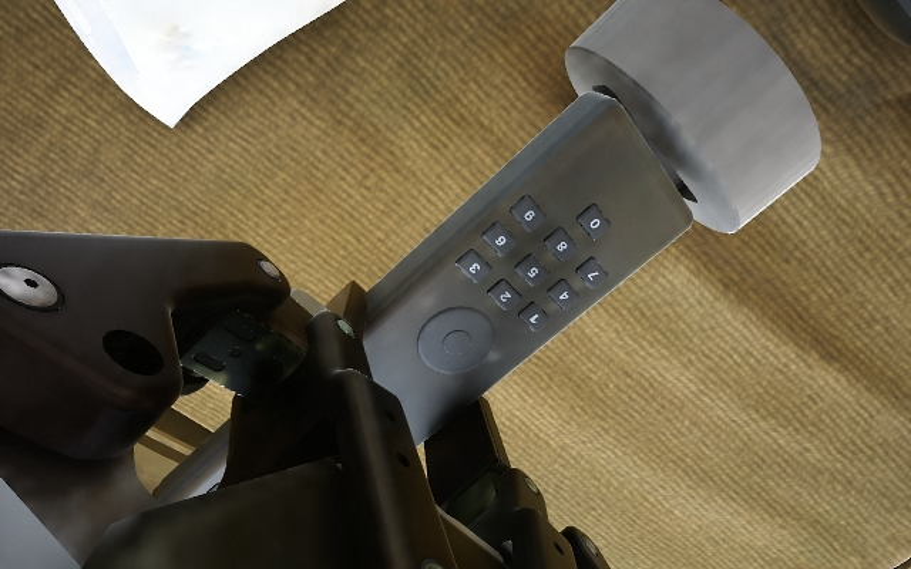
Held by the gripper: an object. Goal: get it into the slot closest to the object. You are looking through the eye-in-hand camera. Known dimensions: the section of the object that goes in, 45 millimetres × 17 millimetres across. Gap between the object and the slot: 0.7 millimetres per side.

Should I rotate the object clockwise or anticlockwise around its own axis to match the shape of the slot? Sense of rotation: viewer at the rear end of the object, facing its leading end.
Anticlockwise

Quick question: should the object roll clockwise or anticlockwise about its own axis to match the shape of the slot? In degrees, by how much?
Anticlockwise, 13 degrees

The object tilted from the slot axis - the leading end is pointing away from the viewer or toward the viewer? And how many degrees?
0 degrees

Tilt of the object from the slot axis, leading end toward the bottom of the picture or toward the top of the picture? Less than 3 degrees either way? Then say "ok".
ok

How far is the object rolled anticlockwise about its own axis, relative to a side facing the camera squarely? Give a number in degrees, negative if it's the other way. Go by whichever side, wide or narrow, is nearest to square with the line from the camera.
-32

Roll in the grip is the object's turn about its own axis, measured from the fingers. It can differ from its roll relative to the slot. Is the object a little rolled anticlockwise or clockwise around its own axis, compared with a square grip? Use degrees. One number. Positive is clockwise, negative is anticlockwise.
+12

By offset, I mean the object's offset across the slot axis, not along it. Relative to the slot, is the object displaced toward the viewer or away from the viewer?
Toward the viewer
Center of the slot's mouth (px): (644, 144)
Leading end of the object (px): (647, 154)
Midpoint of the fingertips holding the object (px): (399, 362)
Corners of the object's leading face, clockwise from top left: (591, 85), (619, 95), (701, 220), (670, 200)
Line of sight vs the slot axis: 77 degrees
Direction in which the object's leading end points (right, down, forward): [0.74, -0.65, -0.21]
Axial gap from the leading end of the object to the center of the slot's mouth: 7 mm
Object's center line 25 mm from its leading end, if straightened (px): (572, 221)
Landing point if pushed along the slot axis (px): (669, 135)
